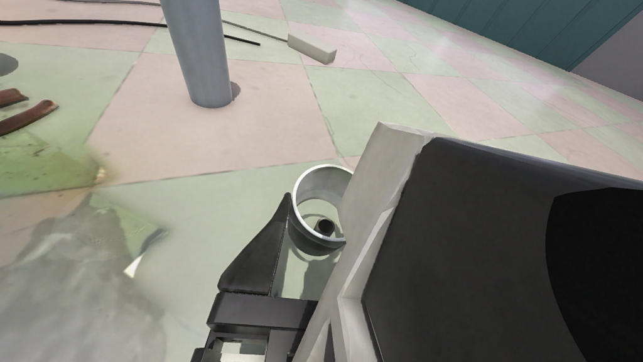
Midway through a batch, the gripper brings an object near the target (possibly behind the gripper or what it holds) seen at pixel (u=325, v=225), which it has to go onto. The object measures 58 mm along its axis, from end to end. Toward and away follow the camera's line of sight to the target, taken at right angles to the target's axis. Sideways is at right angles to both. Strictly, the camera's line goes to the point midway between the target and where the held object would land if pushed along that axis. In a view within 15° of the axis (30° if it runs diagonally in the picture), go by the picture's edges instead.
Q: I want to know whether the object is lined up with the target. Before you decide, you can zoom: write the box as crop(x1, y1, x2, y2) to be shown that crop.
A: crop(260, 170, 370, 280)
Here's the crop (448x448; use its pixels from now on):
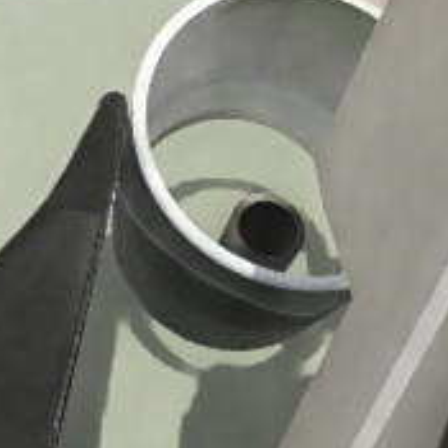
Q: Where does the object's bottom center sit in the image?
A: x=234, y=223
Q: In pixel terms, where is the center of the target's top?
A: x=268, y=227
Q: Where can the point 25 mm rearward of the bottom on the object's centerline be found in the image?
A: x=258, y=186
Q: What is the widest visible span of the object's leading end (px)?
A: 245
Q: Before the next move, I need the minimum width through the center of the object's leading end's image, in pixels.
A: 233
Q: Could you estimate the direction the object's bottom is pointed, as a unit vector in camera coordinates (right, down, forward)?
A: [-0.21, 0.48, 0.85]
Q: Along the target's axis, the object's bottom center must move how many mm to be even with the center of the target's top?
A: 5.6 mm
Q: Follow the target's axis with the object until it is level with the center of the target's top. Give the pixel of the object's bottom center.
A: x=229, y=233
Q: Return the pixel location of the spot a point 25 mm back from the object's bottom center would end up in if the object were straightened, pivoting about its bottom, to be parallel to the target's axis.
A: x=260, y=169
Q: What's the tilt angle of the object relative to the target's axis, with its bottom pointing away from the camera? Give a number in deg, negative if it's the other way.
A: +8
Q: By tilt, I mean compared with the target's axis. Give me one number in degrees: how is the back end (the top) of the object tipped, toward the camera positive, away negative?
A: +8°
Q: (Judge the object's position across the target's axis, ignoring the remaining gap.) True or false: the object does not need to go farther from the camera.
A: False
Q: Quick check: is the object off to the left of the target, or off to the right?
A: It's off to the left.
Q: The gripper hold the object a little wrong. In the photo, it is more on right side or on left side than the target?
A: Left side
